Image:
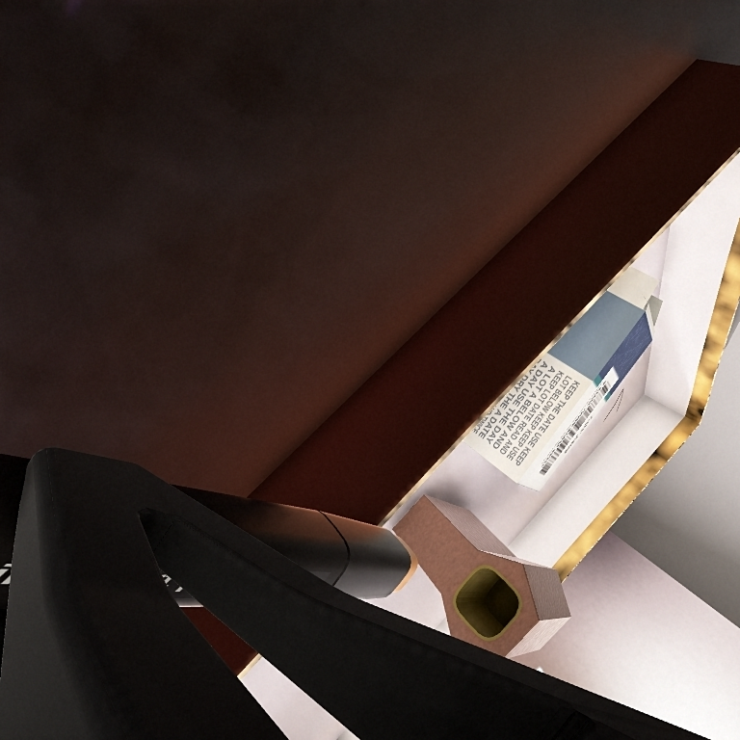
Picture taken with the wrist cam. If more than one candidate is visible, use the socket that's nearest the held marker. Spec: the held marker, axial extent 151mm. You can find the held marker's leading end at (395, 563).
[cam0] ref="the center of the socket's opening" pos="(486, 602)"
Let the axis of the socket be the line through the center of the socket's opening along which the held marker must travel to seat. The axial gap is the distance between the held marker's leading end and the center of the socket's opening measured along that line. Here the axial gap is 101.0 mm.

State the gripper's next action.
Tilt the held marker's back end 5.2° towards the camera, pivoting on its leading end. Move the held marker 9.1 mm down in the image and 11.8 mm away from the camera. Then slide it straight in.
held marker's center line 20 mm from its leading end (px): (343, 558)
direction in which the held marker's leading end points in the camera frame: [0.55, 0.29, 0.79]
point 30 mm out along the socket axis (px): (457, 602)
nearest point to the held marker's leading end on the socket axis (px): (346, 604)
